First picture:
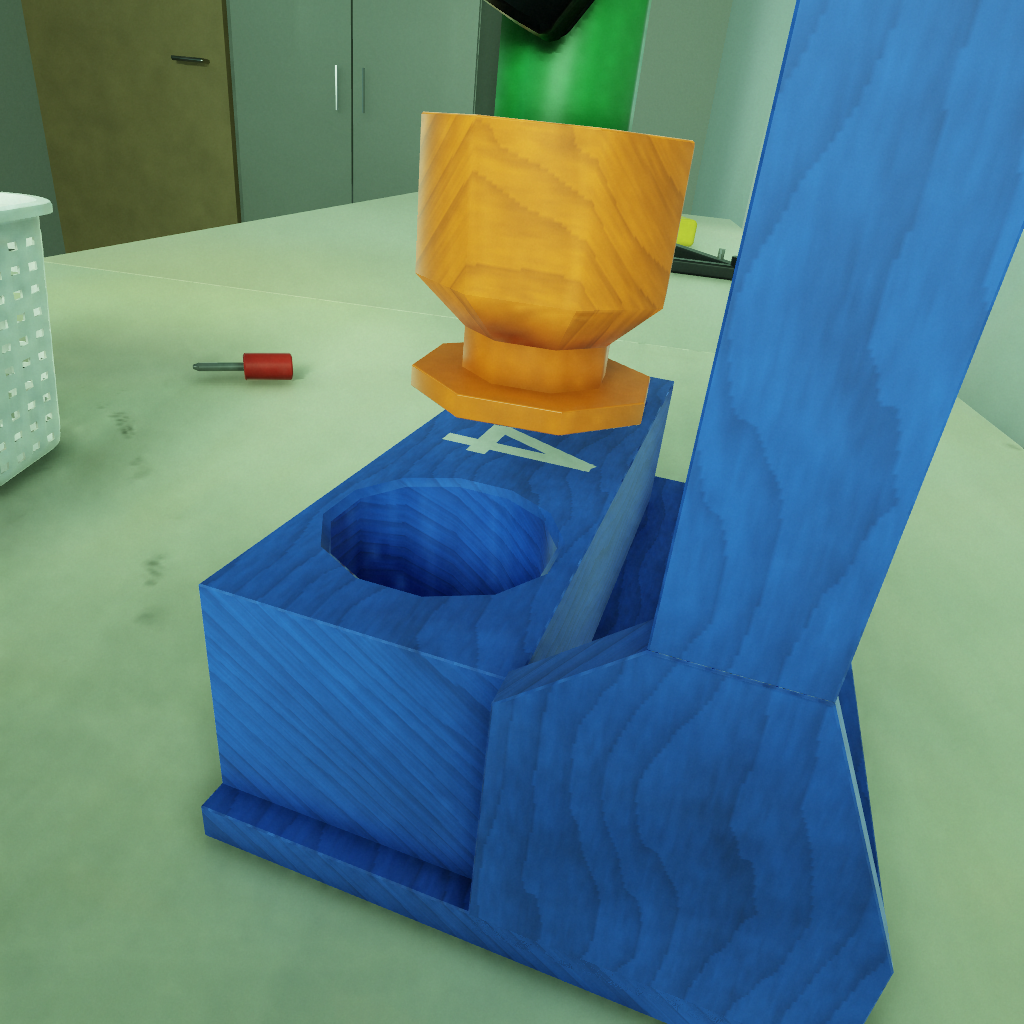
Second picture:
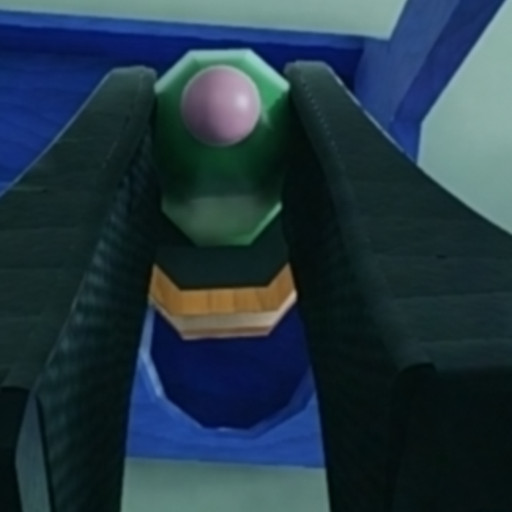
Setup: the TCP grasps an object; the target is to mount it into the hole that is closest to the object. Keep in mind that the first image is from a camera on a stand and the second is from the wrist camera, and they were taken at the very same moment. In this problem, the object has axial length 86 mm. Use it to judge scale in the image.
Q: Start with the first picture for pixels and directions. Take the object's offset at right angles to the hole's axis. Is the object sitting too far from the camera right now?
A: No
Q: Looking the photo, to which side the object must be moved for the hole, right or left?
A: Left
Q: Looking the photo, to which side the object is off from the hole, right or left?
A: Right
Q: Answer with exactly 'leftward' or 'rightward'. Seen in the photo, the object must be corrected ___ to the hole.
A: leftward
